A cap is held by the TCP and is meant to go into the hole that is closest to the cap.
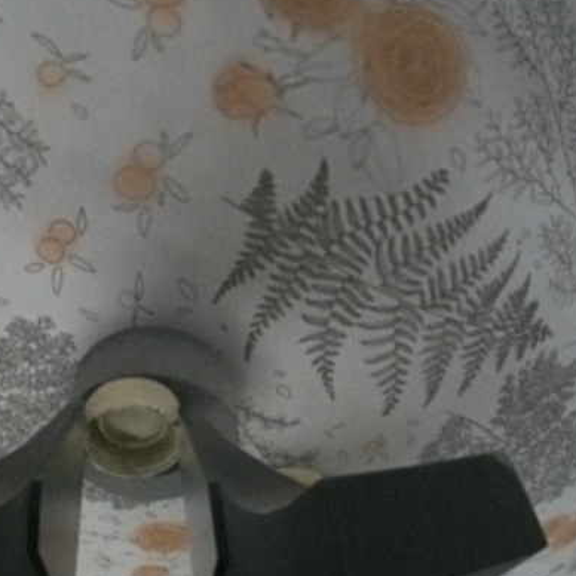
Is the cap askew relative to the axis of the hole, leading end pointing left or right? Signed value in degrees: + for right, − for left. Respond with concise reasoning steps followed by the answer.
Leading end at [133, 414]
10 mm back along its center line: [132, 436]
If it were straight, that would be at [130, 436]
The difference has a component of 1.8 px right
At about 3.33 px/mm, that's 1.8 / 3.33 = 0.5 mm
Its back end leans asin(0.5 / 10) = 3° that way, so its leading end points left
Answer: -3
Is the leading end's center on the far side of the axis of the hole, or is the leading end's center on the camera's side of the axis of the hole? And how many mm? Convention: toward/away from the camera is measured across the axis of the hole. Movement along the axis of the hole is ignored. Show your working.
Leading end at [133, 414], hole at [148, 446]
Gap along the axis ≈ 5.5 mm
Pushed straight in, it lands at [134, 403]
Its miss has a component of 41.2 px towards the camera
Scale that way ≈ 2.17 px/mm
Offset = 41.2 / 2.17 = 19.0 mm
Answer: 19.0 mm to the camera's side
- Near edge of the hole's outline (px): [151, 411]
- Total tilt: 3 degrees
